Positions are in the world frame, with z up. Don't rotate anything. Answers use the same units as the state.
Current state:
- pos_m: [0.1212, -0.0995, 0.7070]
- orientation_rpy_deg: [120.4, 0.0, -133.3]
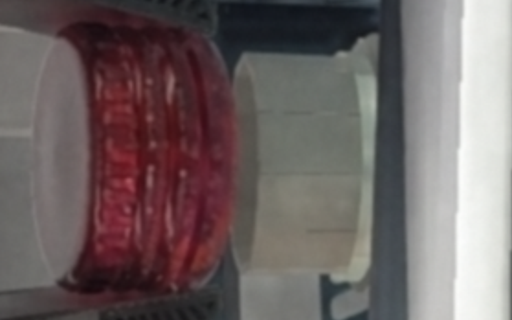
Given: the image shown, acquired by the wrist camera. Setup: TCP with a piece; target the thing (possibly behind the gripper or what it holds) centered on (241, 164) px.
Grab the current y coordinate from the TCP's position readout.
-0.0995 m
